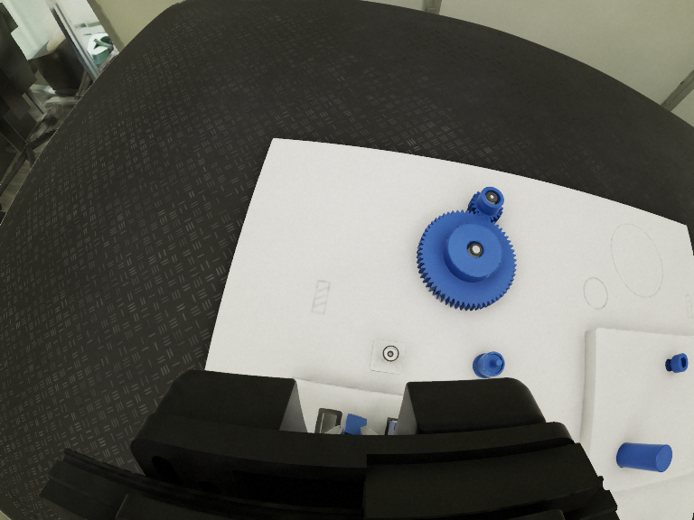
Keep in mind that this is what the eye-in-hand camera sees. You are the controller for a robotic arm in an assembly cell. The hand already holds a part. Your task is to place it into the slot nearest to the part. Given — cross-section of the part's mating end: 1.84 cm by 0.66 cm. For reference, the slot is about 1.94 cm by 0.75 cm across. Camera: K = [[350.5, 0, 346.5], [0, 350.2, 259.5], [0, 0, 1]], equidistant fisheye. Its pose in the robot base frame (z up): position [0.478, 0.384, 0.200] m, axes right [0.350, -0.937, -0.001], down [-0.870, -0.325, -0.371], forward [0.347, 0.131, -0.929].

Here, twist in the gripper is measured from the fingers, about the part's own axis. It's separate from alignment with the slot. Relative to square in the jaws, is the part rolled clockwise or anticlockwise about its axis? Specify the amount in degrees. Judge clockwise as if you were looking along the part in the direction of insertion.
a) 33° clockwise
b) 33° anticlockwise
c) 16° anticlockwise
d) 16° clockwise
d
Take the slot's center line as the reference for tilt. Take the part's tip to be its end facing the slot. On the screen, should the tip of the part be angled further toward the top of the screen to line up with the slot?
No
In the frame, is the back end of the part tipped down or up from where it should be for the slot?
down
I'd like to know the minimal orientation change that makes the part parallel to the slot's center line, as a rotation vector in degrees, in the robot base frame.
[-2, 7, 0]
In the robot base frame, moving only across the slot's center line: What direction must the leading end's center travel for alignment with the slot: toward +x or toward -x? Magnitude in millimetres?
-x, 4.8 mm
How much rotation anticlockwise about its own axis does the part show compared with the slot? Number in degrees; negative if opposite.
-8
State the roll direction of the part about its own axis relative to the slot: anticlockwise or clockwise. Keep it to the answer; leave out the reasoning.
Clockwise
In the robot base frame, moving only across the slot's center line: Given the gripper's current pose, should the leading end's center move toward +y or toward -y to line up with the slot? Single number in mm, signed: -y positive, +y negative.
-11.2
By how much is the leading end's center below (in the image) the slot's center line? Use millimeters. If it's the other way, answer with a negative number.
-0.6
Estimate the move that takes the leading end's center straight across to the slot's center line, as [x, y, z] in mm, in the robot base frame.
[-4.8, 11.2, 0.0]
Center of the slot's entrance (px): (326, 431)
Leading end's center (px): (350, 431)
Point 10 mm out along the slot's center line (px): (325, 434)
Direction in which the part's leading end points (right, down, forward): [0.01, 0.25, 0.97]
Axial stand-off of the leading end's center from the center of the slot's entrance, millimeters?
Unclear when looking along the axis: roughly 0 to 5 mm. A look from the side would settle it.
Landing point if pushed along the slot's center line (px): (350, 431)
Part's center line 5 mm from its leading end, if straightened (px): (350, 432)
